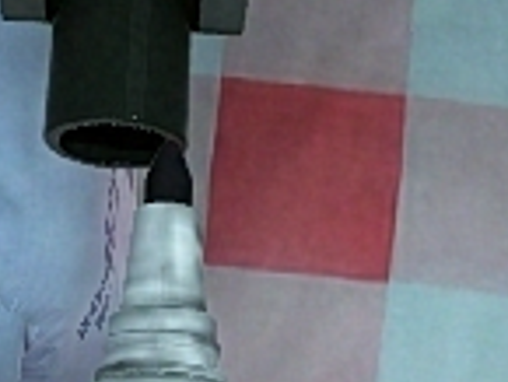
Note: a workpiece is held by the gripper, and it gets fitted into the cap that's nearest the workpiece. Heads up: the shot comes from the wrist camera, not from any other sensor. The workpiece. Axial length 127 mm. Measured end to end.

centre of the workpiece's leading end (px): [170, 142]
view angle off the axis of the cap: 71 deg

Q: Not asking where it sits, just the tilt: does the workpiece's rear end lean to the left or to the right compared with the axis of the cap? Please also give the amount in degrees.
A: right, 1 deg
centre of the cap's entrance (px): [115, 145]
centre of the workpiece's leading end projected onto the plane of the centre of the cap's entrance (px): [171, 119]
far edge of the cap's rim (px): [115, 164]

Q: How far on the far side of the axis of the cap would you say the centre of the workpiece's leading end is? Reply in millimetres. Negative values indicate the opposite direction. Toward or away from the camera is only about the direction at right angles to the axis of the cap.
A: -9.1

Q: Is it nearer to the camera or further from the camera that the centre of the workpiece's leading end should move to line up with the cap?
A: further
